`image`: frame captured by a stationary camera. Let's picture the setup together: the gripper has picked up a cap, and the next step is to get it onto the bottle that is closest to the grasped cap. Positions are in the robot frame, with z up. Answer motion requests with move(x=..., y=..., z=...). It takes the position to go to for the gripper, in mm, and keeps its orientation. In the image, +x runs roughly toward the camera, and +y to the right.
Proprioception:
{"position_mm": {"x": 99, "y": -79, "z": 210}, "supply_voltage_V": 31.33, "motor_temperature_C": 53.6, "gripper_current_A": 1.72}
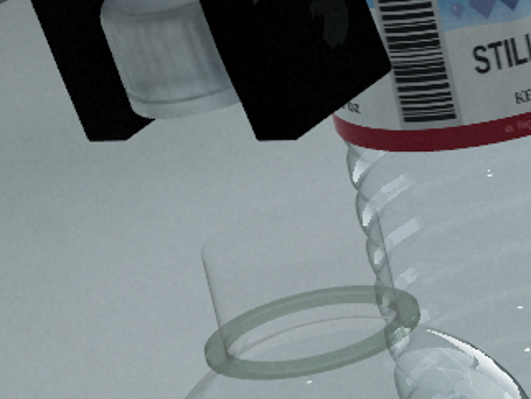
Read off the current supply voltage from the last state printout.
31.33 V
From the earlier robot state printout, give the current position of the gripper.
{"x": 99, "y": -79, "z": 210}
